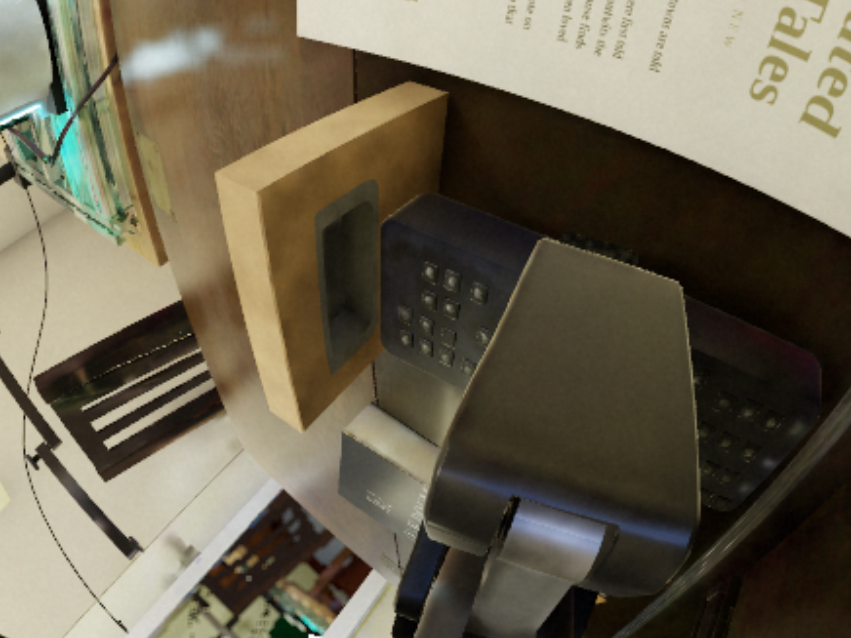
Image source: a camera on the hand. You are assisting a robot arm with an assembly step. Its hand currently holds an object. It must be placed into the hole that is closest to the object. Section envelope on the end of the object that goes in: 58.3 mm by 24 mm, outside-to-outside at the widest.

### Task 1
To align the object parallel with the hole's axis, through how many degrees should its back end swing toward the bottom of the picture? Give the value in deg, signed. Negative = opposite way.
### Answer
+1.3
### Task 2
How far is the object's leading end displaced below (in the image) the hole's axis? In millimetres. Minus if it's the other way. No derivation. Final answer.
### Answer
-11
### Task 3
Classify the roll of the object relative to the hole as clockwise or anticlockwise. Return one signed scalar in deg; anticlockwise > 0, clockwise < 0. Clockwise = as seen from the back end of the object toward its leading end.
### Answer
-0.7
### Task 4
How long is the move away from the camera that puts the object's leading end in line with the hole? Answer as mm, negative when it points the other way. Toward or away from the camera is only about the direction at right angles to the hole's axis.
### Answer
-1
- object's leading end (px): (397, 271)
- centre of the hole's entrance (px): (350, 283)
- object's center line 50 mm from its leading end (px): (531, 333)
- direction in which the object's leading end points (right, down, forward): [-0.88, -0.40, 0.27]
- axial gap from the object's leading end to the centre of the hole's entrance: 14 mm
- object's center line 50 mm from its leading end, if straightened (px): (530, 336)
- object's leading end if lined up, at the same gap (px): (381, 299)
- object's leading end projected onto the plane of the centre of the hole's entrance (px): (366, 256)
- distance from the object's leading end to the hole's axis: 11 mm
